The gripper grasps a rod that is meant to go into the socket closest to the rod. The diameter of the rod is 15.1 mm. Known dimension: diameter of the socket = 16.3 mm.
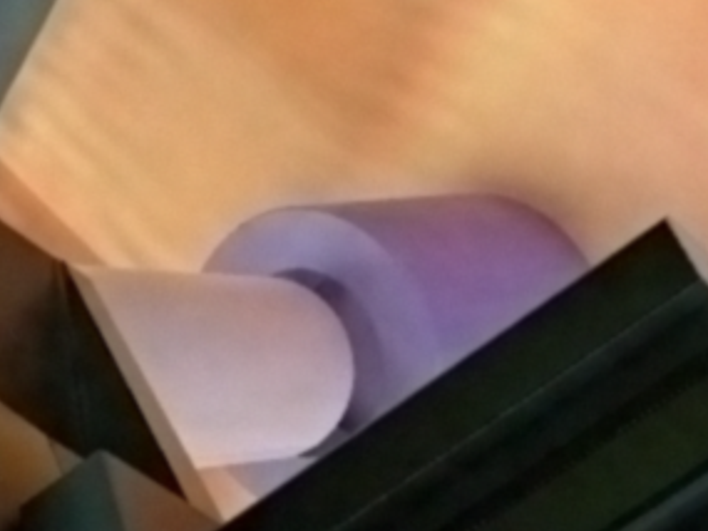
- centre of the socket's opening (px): (303, 362)
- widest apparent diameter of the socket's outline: 192 px
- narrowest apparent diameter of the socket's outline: 152 px
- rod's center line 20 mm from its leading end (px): (176, 369)
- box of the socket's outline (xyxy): [228, 268, 382, 457]
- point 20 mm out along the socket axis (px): (163, 385)
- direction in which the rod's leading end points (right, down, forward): [0.48, 0.19, 0.86]
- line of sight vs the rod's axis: 22 degrees
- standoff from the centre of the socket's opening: 5.3 mm
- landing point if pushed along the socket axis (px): (306, 361)
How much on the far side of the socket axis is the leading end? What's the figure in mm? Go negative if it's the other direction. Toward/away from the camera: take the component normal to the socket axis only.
-0.3
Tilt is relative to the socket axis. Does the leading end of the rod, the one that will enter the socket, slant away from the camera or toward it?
away
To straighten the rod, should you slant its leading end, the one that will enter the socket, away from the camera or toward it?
toward
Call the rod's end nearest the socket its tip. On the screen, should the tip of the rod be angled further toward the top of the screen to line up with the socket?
Yes
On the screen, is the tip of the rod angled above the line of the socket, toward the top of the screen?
No
